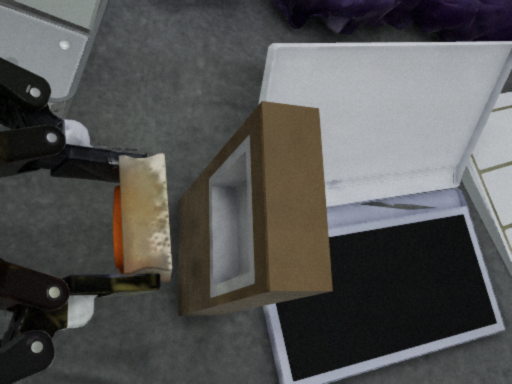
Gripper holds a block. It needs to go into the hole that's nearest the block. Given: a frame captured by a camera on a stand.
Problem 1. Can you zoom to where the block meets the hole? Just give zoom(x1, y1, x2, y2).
zoom(50, 90, 280, 320)
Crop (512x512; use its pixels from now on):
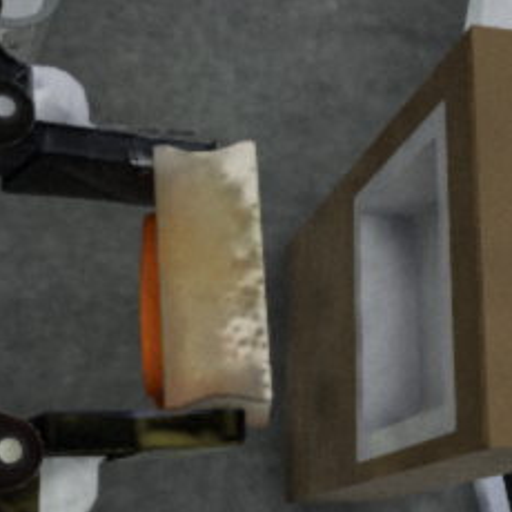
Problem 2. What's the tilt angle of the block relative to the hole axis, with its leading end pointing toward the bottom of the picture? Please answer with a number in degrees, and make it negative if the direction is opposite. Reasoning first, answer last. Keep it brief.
Leading end at [262, 294]
20 mm back along its center line: [159, 301]
If it were straight, that would be at [159, 289]
The difference has a component of 11.6 px toward the bottom of the picture
At about 5.14 px/mm, that's 11.6 / 5.14 = 2.3 mm
Its rear end leans asin(2.3 / 20) = 7° that way, so its leading end points toward the top of the picture
Answer: -7
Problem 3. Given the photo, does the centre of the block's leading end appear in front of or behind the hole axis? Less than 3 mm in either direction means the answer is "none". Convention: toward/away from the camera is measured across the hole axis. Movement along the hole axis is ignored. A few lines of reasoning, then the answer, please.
Leading end at [262, 294], hole at [397, 296]
Gap along the axis ≈ 28.5 mm
Pushed straight in, it lands at [398, 300]
Its miss has a component of 1.6 px toward the viewer
Scale that way ≈ 1.42 px/mm
Offset = 1.6 / 1.42 = 1.1 mm
Answer: none
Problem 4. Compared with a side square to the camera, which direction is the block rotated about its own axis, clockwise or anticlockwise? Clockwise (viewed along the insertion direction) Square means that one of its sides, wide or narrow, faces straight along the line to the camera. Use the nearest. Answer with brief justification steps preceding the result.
Across its leading end, its midline runs from [254, 179] to [270, 414]
Square to the camera, that would run from [254, 174] to [269, 414]
So it's rolled about 11° anticlockwise
Answer: anticlockwise
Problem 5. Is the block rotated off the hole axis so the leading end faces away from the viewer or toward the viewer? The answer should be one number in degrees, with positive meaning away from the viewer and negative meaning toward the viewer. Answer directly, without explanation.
-9
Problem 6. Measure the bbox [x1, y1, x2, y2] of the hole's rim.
[360, 135, 444, 436]
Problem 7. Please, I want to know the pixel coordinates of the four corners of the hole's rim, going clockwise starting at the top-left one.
[435, 135], [444, 404], [363, 436], [360, 213]
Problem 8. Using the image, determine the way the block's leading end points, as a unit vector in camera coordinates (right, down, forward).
[0.98, -0.06, 0.19]
